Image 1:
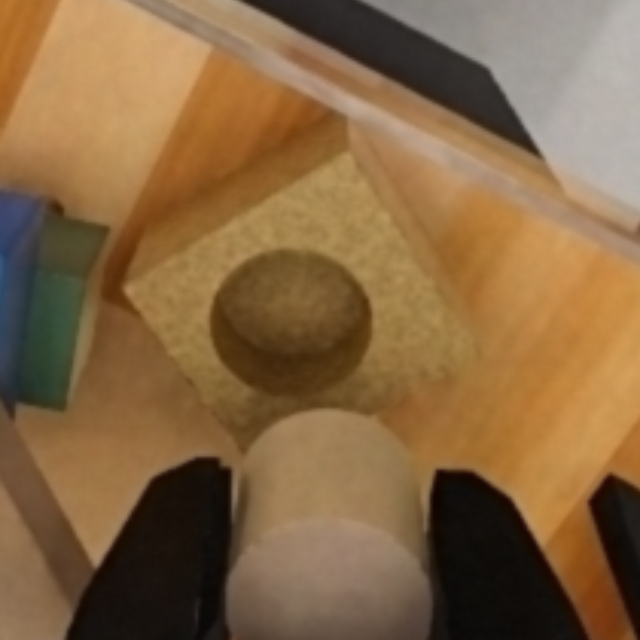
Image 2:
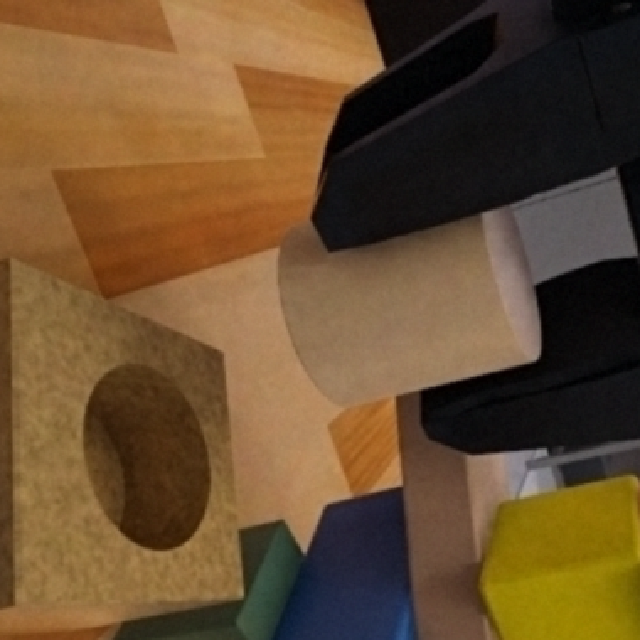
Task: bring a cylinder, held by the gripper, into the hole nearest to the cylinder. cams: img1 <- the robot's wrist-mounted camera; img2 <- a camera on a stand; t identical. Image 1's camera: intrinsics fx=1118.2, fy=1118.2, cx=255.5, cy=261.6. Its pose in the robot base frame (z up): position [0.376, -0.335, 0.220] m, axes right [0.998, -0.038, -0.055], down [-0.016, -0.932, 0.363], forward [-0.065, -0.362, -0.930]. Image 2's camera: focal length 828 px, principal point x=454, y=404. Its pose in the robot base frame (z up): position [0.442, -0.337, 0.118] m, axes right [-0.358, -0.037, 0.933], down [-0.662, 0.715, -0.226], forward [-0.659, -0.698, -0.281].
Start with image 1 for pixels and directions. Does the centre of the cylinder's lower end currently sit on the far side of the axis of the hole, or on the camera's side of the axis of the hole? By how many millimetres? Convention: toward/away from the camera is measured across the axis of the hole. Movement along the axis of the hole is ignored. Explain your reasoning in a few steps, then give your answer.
Image 1: leading end at x=328, y=486, hole at x=290, y=325
Image 2: leading end at x=325, y=316, hole at x=153, y=456
Let g be the gap along the axis, d the offset away from image 1's camera, and s the offset to the right in image 1
s ≈ 7.0 mm
In image 1 it looks 25.2 mm out along the axis: 0.42 g + 0.91 d - 0.04 s = 25.2
In image 2 it looks 28.8 mm out along the axis: 0.8 g + 0.46 d - 0.38 s = 28.8
Solving: g = 31.6 mm, d = 13.4 mm
So: 13.4 mm to the far side
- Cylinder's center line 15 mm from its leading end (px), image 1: x=328, y=543
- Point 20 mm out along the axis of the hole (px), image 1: x=287, y=375
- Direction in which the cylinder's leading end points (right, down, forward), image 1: [0.06, -0.37, 0.93]
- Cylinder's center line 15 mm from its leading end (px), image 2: x=417, y=290
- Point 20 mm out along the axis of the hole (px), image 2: x=264, y=428
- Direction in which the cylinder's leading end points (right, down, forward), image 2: [-0.94, 0.22, 0.28]
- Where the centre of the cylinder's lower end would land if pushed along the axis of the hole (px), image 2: x=154, y=365
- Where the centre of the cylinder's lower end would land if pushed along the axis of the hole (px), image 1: x=327, y=394
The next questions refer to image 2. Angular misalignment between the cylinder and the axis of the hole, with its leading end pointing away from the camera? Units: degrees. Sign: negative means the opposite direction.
0
